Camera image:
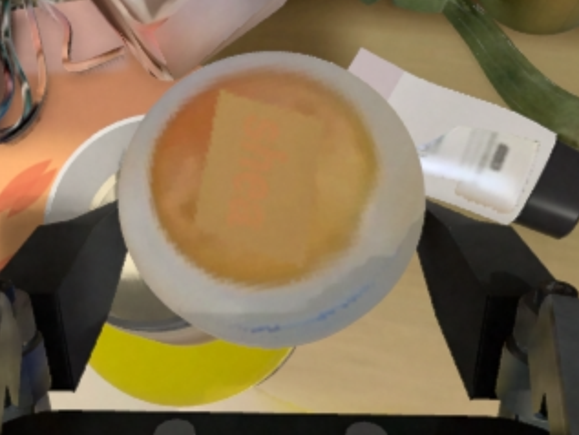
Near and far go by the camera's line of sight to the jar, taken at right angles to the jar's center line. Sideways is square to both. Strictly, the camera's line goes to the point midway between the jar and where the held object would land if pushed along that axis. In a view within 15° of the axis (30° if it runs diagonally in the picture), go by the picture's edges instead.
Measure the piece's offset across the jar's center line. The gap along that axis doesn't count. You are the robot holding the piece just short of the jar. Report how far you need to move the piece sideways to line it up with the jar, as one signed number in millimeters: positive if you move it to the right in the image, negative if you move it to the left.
-27.9 mm
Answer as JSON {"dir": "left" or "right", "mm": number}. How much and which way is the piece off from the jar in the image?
{"dir": "right", "mm": 27.9}
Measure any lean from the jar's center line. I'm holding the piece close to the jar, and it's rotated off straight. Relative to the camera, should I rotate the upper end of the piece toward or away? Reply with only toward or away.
away
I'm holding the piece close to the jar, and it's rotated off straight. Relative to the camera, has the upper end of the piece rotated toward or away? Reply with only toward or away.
toward
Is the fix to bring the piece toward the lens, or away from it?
Away from the lens, 20.2 mm.
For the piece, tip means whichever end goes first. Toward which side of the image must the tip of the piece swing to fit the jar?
Right
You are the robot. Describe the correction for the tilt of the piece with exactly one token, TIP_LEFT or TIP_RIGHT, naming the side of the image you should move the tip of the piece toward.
TIP_RIGHT
